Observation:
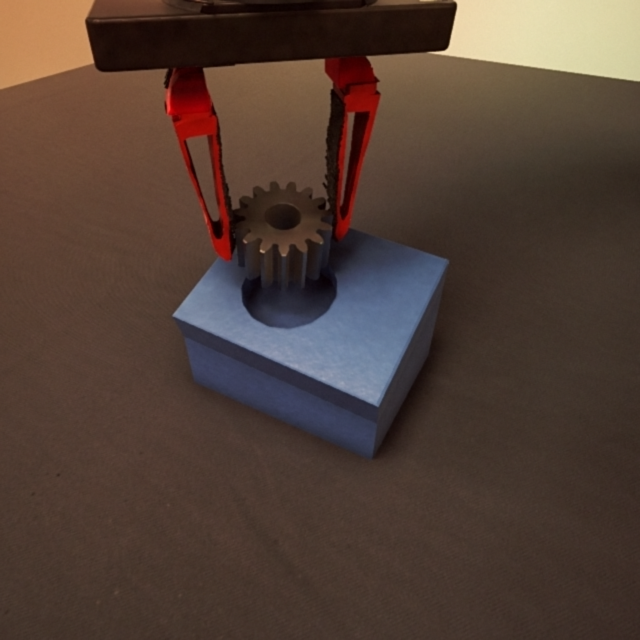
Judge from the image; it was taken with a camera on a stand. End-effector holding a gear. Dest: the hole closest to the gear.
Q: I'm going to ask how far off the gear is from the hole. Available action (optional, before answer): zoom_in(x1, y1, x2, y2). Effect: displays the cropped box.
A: zoom_in(170, 190, 370, 390)
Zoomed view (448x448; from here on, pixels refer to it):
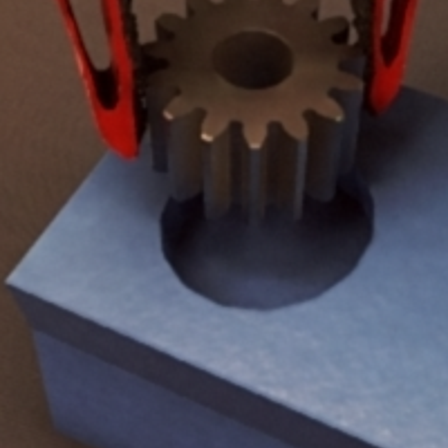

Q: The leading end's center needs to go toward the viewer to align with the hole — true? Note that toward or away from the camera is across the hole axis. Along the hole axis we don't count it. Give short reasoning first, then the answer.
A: Leading end at (252, 144), hole at (266, 218)
Gap along the axis ≈ 7.2 mm
Pushed straight in, it lands at (257, 166)
Its miss has a component of 53.5 px away from the viewer
Scale that way ≈ 3.74 px/mm
Offset = 53.5 / 3.74 = 14.3 mm
Answer: Yes

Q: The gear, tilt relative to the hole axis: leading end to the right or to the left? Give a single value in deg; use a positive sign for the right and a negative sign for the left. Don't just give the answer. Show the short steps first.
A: Leading end at (252, 144)
20 mm back along its center line: (253, 77)
If it were straight, that would be at (238, 75)
The difference has a component of 14.5 px to the right
At about 5.23 px/mm, that's 14.5 / 5.23 = 2.8 mm
Its rear end leans asin(2.8 / 20) = 8° that way, so its leading end points to the left
Answer: -8

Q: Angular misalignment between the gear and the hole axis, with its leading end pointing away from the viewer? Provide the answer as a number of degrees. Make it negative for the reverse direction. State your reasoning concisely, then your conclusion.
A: Leading end at (252, 144)
20 mm back along its center line: (253, 77)
If it were straight, that would be at (238, 75)
The difference has a component of 3.9 px toward the viewer
At about 3.78 px/mm, that's 3.9 / 3.78 = 1.0 mm
Its rear end leans asin(1.0 / 20) = 3° that way, so its leading end points away from the viewer
Answer: 3
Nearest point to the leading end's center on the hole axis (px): (262, 197)
